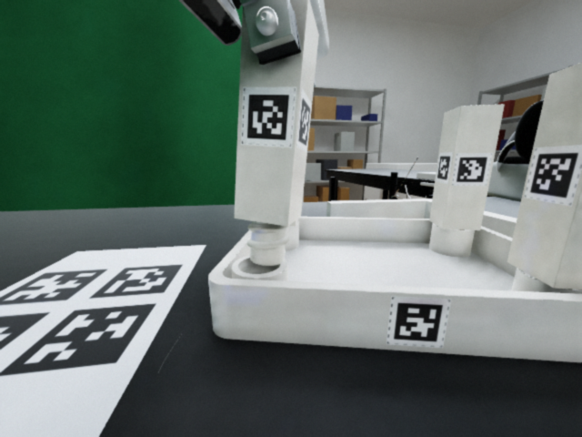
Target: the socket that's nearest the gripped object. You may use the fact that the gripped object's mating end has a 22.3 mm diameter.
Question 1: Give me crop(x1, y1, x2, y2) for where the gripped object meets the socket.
crop(180, 140, 360, 320)
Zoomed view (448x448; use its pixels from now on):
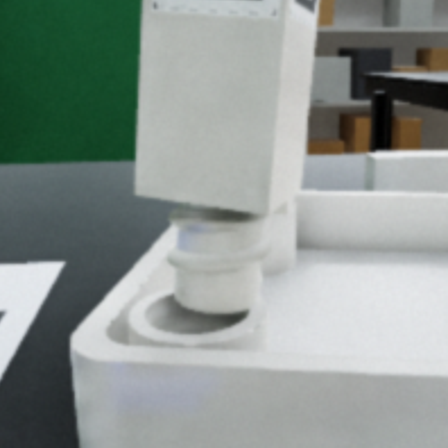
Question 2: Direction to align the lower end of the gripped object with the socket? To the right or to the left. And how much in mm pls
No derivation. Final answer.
4.4 mm left
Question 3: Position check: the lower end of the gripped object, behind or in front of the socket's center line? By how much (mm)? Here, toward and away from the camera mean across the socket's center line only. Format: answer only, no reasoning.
2.7 mm behind
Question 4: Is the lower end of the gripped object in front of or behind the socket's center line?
Behind
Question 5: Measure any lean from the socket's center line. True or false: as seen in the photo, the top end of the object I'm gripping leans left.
False
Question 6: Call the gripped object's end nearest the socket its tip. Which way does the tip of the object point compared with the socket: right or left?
Left
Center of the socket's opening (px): (197, 309)
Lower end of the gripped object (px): (216, 298)
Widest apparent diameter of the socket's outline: 105 px
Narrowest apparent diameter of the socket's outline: 43 px
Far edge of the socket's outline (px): (197, 289)
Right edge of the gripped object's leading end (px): (257, 300)
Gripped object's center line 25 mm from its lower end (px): (223, 196)
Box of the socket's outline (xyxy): [144, 289, 249, 333]
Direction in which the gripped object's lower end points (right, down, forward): [-0.09, 0.98, 0.20]
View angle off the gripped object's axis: 68°
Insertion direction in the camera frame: [0.00, 0.97, 0.24]
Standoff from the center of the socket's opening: 1.4 mm
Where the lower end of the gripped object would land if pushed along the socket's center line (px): (216, 304)
